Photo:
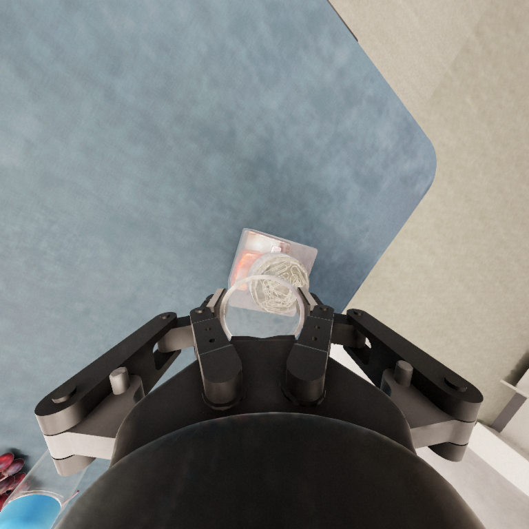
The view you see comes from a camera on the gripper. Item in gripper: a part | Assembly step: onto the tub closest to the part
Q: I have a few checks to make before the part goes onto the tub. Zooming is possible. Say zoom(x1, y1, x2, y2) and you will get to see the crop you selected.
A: zoom(170, 180, 360, 370)
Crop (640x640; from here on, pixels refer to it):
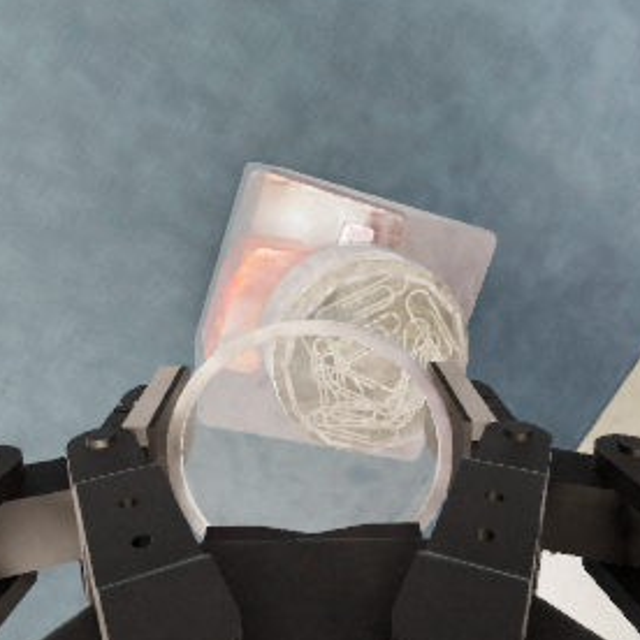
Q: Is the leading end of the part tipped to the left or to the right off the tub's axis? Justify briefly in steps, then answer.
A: Leading end at (310, 432)
10 mm back along its center line: (310, 454)
If it were straight, that would be at (319, 453)
The difference has a component of 8.8 px to the left
At about 4.55 px/mm, that's 8.8 / 4.55 = 1.9 mm
Its rear end leans asin(1.9 / 10) = 11° that way, so its leading end points to the right
=> Right
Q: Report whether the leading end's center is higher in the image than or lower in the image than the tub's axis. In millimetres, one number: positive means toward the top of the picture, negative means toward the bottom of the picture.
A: -5.3
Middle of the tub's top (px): (378, 364)
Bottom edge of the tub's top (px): (376, 452)
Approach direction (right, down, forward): [-0.22, -0.21, 0.95]
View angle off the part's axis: 27 degrees
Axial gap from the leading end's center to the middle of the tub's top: 26.8 mm
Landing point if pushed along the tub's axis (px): (290, 389)
